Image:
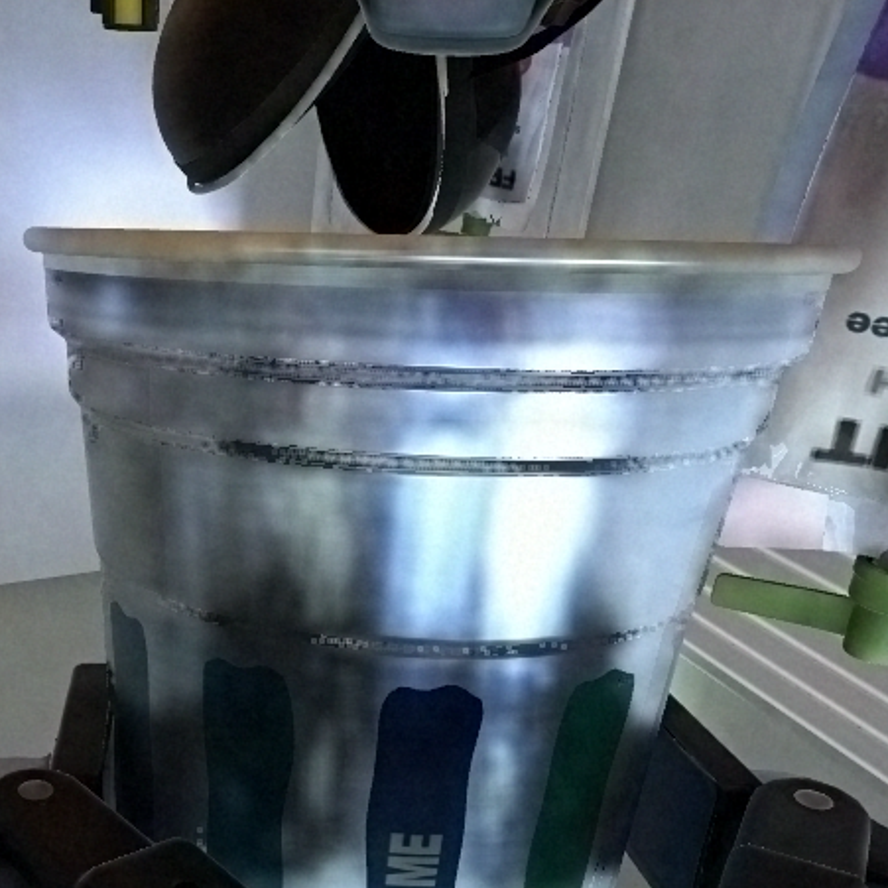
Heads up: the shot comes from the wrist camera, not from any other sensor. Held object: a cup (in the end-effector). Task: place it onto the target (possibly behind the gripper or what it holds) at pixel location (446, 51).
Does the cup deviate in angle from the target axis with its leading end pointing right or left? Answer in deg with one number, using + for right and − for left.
-2
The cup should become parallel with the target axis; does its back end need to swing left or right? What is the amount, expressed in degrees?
left, 2 deg
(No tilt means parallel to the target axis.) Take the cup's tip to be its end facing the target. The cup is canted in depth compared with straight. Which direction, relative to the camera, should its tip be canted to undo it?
Toward the camera
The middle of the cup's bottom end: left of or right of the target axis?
left
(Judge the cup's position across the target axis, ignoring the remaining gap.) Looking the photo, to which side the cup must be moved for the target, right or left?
Right
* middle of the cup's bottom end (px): x=414, y=234
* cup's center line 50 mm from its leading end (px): x=377, y=614
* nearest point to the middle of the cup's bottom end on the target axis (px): x=422, y=228
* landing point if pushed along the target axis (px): x=439, y=51
